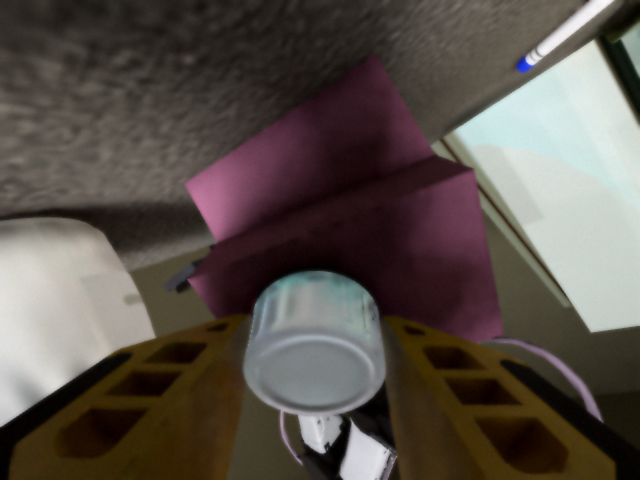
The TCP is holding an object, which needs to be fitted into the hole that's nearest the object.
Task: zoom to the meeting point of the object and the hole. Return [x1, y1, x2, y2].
[130, 140, 420, 430]
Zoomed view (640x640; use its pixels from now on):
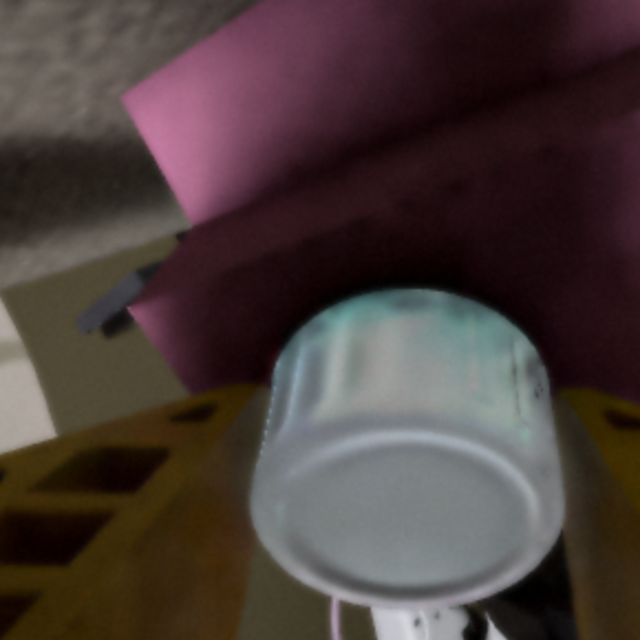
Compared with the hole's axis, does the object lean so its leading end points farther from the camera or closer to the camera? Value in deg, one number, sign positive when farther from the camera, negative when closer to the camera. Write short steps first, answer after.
If it were straight, the object would be seen about 41° from end-on
It's seen about 45° from end-on
Its back end leans 45 - 41 = 4° farther from the camera, so its leading end points closer to the camera
=> -4
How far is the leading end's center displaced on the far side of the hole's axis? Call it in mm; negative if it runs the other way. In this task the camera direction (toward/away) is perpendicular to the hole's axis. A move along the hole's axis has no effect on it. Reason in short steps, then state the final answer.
Leading end at x=410, y=399, hole at x=406, y=402
Gap along the axis ≈ 3.0 mm
Pushed straight in, it lands at x=410, y=387
Its miss has a component of 15.1 px closer to the camera
Scale that way ≈ 4.55 px/mm
Offset = 15.1 / 4.55 = 3.3 mm
=> -3.3
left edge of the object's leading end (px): x=273, y=396
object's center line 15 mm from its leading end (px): x=408, y=475
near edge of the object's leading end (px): x=414, y=286
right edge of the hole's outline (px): x=549, y=407
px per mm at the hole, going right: 5.7
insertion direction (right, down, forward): [0.01, -0.42, 0.91]
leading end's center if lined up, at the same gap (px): x=406, y=415
